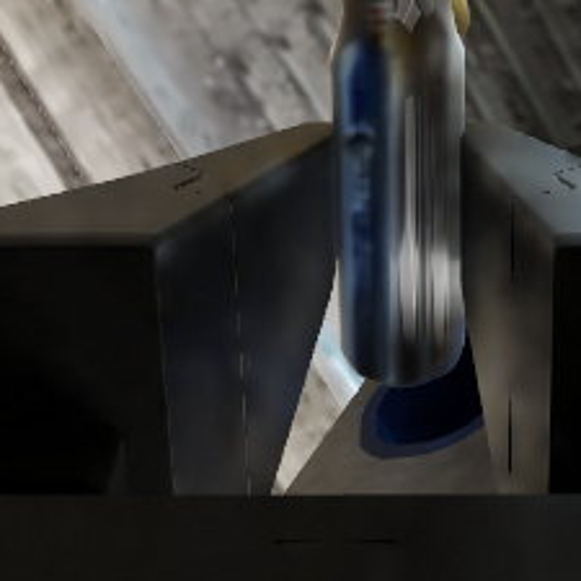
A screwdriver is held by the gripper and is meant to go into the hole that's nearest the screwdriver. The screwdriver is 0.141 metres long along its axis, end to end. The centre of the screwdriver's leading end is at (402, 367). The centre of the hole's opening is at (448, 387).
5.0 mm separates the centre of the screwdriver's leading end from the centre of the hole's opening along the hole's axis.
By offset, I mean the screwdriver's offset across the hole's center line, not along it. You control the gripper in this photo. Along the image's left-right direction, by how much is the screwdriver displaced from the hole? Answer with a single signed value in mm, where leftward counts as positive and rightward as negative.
+3.5 mm

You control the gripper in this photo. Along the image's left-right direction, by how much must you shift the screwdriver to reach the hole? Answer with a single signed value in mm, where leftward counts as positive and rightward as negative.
-3.5 mm

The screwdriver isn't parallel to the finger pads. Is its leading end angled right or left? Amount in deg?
0 degrees

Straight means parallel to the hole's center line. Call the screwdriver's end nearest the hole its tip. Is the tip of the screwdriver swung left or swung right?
It's swung left.

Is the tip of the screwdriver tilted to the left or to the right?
The tip is tilted to the left.

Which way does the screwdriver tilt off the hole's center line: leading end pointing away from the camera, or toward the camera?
Away

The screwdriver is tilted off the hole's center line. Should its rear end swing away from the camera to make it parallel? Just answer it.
Yes
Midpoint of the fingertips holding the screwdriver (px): (408, 152)
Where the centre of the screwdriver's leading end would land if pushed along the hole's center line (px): (421, 400)
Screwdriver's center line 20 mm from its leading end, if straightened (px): (321, 229)
